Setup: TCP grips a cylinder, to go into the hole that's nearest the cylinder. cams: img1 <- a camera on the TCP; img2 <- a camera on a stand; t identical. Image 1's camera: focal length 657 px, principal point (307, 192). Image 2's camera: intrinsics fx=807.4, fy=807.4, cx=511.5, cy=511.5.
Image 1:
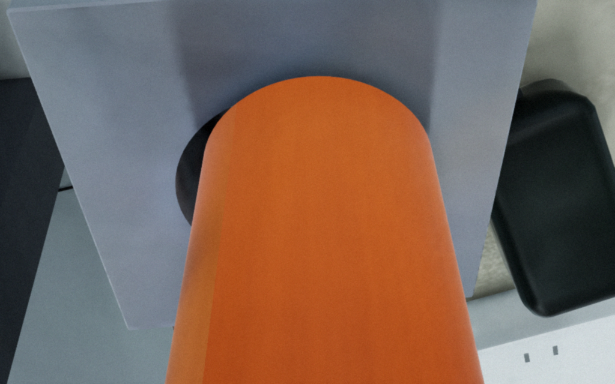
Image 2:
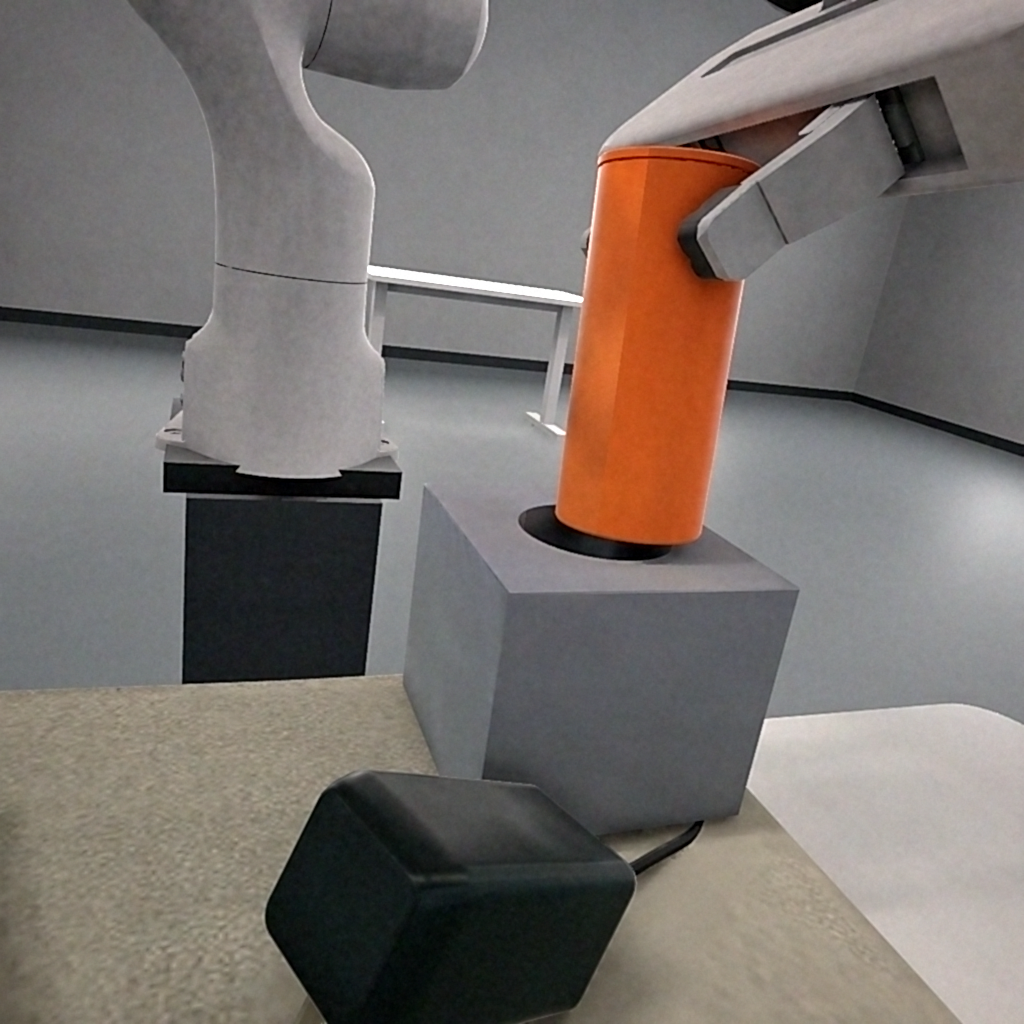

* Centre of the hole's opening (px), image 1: (293, 186)
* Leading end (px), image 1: (317, 170)
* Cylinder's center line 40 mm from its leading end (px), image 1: (322, 340)
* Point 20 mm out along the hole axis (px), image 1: (302, 257)
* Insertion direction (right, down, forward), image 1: [-0.10, -0.67, 0.73]
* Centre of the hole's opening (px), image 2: (595, 531)
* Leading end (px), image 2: (627, 523)
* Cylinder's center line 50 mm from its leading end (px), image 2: (651, 362)
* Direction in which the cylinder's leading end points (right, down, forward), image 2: [-0.11, 0.97, 0.23]
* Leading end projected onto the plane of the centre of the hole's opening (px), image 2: (624, 537)
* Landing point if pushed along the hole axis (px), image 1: (315, 155)
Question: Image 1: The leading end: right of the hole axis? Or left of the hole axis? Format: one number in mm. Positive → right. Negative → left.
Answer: 5
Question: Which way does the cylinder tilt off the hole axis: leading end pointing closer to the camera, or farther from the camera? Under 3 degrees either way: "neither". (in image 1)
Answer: neither
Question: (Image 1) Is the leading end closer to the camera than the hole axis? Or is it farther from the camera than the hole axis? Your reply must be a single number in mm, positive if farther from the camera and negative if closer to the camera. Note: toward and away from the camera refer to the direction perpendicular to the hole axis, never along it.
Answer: -8
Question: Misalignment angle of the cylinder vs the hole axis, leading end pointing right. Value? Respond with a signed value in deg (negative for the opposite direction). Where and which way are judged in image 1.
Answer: 5
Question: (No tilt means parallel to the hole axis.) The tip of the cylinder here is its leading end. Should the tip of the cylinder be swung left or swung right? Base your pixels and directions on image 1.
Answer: It should be swung left.
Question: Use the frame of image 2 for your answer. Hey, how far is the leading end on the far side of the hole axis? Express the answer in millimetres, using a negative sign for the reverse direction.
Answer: 0
